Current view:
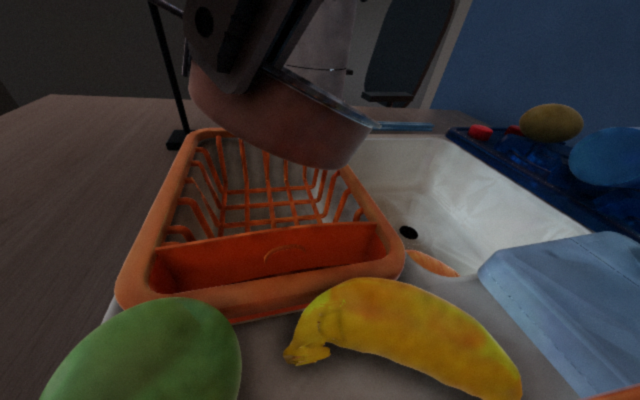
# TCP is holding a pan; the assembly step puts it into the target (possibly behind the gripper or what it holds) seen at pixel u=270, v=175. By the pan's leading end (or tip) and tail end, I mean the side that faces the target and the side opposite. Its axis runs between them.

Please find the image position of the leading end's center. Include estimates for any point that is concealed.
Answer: (276, 130)
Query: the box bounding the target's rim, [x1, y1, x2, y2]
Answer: [131, 129, 400, 300]
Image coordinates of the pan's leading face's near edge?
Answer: (282, 161)
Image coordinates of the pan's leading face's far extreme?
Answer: (272, 112)
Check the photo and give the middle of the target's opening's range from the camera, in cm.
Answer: 14.5 cm
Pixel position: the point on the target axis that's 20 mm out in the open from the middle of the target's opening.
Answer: (269, 146)
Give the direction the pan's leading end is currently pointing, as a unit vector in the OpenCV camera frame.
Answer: [-0.46, 0.79, 0.41]
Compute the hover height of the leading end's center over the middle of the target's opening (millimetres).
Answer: 28.5
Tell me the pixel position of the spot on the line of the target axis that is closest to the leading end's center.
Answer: (269, 131)
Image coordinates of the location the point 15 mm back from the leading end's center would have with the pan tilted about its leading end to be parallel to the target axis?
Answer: (275, 102)
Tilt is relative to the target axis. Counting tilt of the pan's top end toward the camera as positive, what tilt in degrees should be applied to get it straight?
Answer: 7°
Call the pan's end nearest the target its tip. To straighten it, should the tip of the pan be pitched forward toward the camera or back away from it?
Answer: The tip should be pitched back away from the camera.
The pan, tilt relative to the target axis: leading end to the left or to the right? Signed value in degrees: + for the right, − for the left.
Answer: -23
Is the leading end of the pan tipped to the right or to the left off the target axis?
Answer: left
